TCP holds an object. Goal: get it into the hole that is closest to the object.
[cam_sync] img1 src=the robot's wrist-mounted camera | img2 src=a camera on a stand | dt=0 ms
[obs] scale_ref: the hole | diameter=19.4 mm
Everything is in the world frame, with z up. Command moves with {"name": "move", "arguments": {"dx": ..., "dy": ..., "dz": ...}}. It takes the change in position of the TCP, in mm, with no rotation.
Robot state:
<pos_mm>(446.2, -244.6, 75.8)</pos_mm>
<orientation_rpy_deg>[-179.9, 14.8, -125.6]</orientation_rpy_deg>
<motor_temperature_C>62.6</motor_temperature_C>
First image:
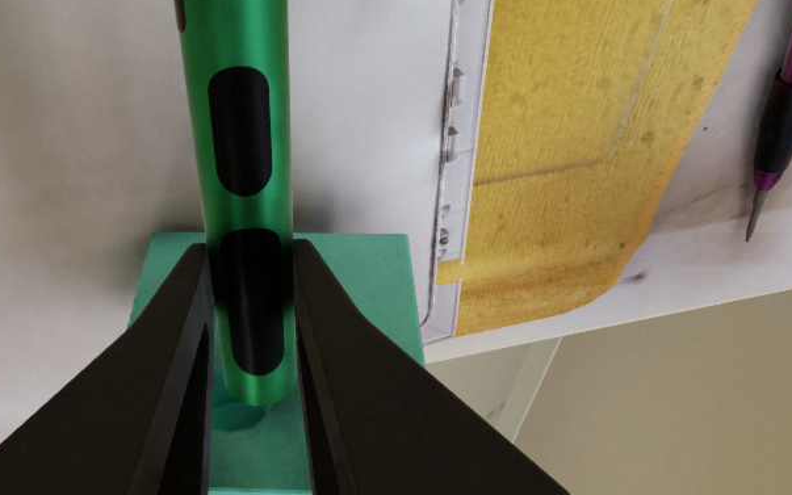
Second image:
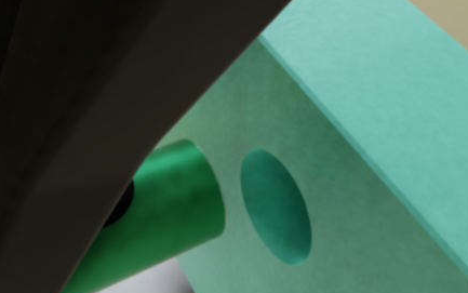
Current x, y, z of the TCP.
(446.2, -244.6, 75.8)
